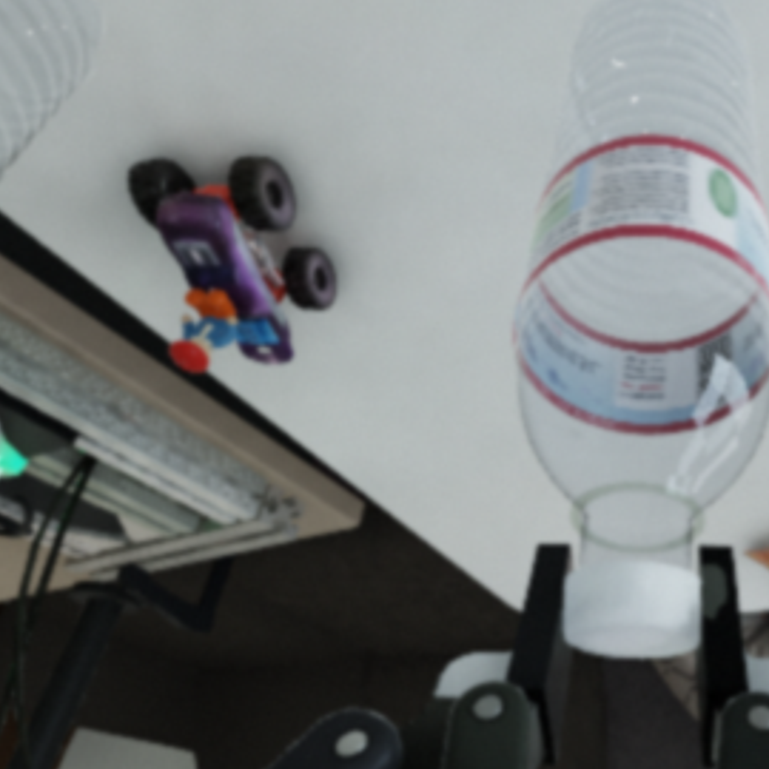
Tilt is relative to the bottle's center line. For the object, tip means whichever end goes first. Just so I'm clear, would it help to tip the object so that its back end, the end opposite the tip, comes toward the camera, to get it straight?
Yes
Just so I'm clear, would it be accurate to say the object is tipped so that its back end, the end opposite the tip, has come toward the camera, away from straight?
No
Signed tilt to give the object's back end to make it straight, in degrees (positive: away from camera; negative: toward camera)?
-5°
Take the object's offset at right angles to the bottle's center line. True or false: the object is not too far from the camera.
False
